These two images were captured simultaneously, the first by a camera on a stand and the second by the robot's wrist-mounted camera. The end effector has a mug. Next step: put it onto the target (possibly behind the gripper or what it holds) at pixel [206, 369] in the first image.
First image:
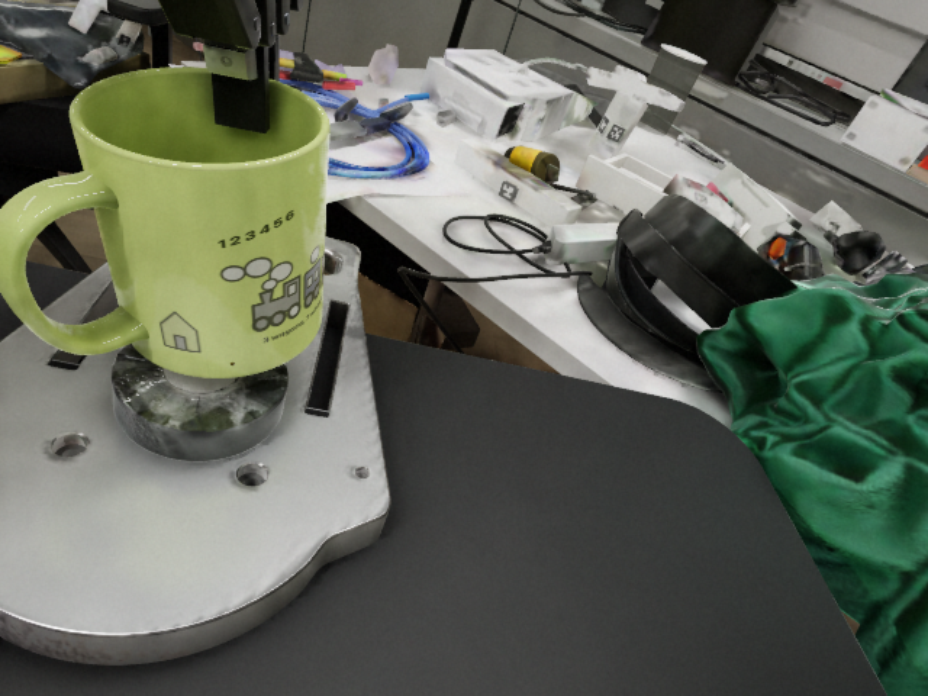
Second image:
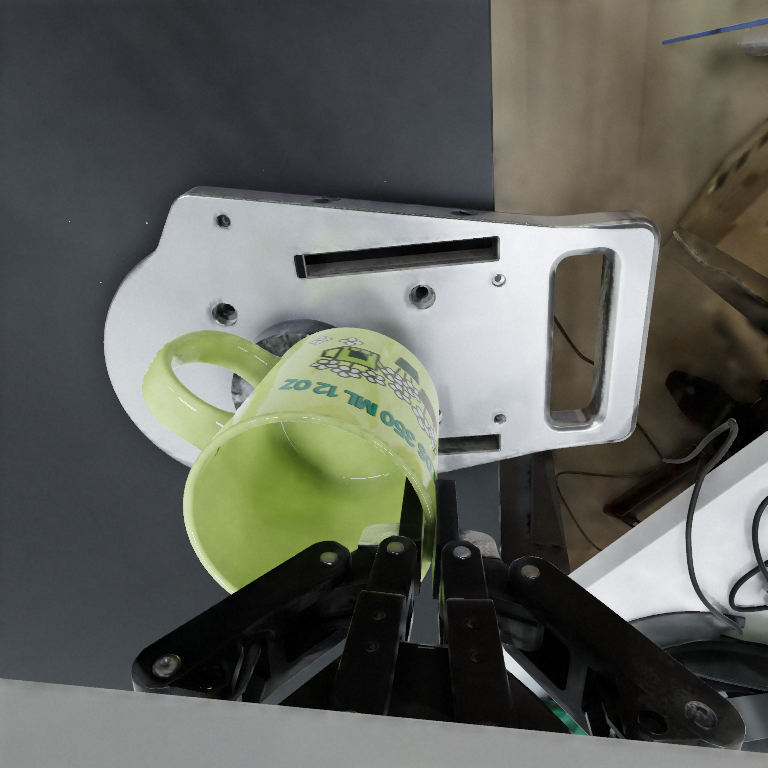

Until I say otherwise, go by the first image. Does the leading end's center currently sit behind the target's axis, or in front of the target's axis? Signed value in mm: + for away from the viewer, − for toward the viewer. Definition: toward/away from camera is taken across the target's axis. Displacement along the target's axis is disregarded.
25.8
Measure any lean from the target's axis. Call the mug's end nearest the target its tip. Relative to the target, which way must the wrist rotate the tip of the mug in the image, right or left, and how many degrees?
Left, 8.0 degrees
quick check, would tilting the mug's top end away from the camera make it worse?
no
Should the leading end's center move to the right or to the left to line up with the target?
left
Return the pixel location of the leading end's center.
(228, 315)
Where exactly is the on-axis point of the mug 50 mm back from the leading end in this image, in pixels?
(218, 221)
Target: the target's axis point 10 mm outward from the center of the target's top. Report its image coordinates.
(207, 352)
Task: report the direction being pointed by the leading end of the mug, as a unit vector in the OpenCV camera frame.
[-0.17, 0.74, 0.65]
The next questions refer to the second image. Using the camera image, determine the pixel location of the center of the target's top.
(301, 399)
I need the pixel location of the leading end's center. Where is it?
(352, 409)
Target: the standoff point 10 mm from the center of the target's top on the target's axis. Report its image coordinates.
(297, 409)
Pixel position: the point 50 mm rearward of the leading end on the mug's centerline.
(332, 461)
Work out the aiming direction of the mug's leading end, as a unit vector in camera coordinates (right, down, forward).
[0.11, -0.38, 0.92]
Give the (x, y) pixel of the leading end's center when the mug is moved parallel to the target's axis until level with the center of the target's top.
(354, 398)
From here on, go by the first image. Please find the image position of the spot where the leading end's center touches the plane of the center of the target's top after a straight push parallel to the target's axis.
(226, 333)
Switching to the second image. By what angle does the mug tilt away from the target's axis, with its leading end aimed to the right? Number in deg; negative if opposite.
5.9
